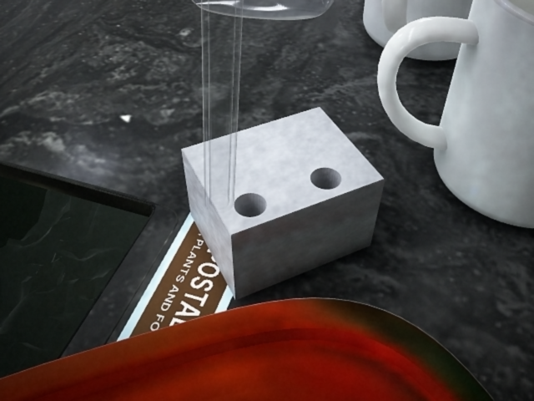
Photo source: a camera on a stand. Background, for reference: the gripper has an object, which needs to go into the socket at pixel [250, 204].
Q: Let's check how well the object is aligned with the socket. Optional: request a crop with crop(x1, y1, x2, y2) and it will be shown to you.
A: crop(120, 120, 270, 270)
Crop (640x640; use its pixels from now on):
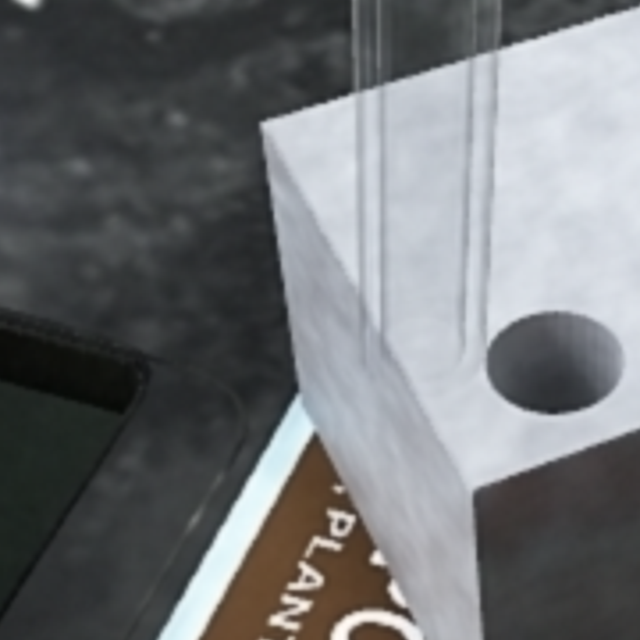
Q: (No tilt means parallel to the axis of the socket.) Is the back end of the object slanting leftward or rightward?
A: It slants rightward.
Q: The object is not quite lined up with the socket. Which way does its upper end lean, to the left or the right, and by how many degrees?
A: To the right, 4°
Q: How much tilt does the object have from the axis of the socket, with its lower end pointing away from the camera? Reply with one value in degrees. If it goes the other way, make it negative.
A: 3
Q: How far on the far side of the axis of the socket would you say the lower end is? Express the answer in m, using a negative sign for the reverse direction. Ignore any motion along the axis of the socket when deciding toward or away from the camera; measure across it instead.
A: -0.002
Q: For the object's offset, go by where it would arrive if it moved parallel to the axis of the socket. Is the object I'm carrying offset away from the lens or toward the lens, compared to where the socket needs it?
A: It's offset toward the lens.
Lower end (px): [422, 348]
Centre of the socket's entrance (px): [554, 361]
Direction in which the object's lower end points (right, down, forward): [-0.07, 0.65, 0.76]
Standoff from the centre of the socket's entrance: 0.004 m
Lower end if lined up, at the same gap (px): [553, 325]
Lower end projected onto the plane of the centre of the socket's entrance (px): [425, 385]
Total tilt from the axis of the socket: 5°
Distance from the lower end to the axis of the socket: 0.011 m
